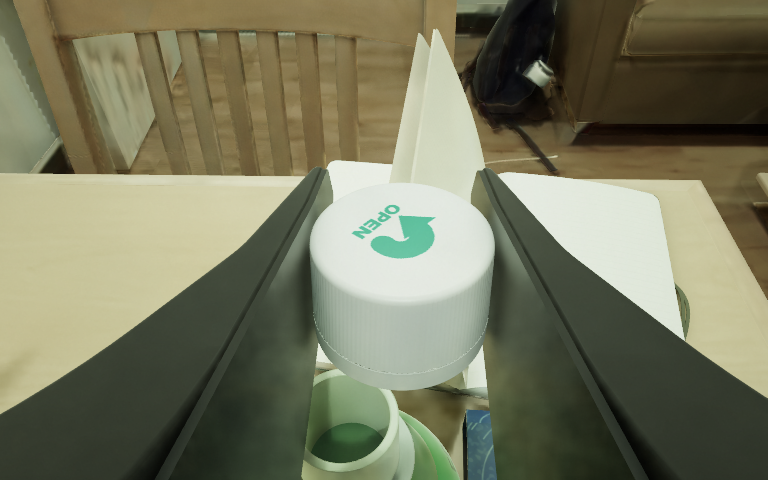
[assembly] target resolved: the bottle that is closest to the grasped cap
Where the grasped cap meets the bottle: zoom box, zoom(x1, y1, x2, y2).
zoom(240, 140, 580, 480)
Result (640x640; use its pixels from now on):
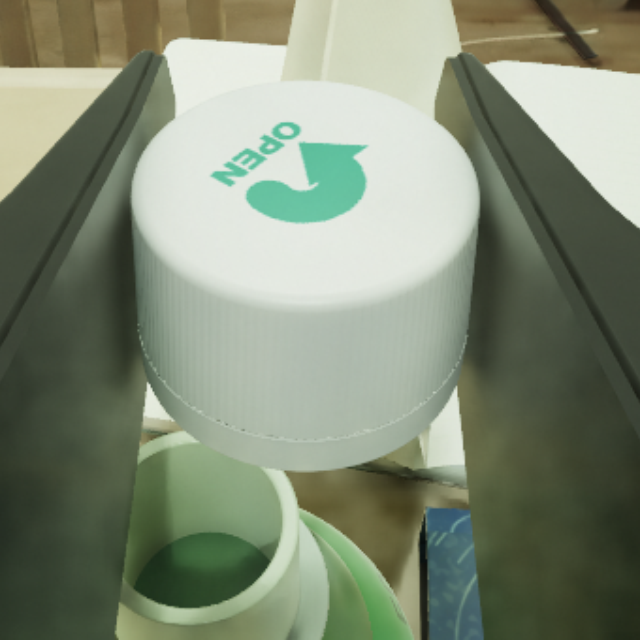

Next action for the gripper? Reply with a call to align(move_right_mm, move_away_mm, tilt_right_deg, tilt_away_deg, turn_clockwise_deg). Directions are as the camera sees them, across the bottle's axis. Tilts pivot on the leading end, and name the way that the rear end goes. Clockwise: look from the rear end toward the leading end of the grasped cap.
align(-12.9, -0.3, -1, -5, 0)
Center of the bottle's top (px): x=194, y=519
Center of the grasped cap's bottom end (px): x=301, y=337
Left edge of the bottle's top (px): x=87, y=529
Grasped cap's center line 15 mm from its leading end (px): x=303, y=223
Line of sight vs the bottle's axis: 28°
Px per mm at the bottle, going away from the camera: 7.8
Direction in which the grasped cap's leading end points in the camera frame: [0.01, 0.76, 0.65]
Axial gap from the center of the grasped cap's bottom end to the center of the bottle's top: 3.42 cm
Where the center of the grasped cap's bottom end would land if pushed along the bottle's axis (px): x=301, y=507
